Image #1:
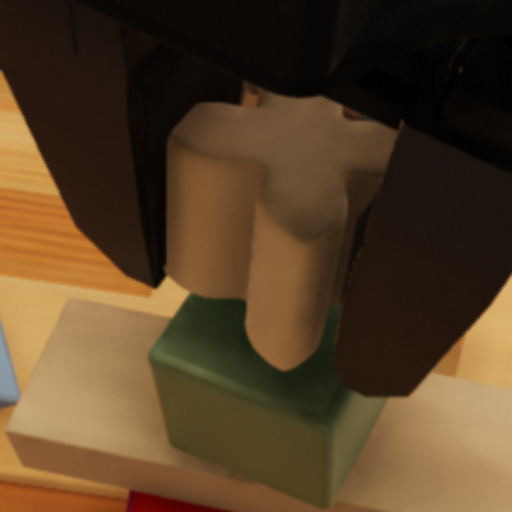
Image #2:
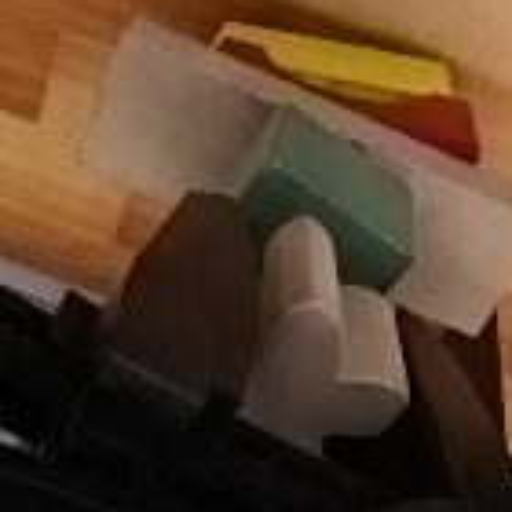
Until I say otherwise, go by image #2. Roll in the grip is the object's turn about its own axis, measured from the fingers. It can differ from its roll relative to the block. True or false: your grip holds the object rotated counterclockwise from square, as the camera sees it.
False

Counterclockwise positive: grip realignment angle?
+19°

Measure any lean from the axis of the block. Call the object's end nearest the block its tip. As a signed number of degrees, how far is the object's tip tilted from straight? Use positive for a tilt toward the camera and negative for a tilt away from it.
-2°

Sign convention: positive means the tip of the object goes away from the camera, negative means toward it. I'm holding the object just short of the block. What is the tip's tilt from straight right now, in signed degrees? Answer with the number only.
2

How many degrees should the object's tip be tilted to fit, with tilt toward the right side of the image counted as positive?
7°

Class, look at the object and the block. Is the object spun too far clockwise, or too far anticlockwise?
clockwise

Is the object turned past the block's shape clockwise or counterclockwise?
clockwise

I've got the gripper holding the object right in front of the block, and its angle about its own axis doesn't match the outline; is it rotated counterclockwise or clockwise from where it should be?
It's rotated 19° clockwise from where it should be.
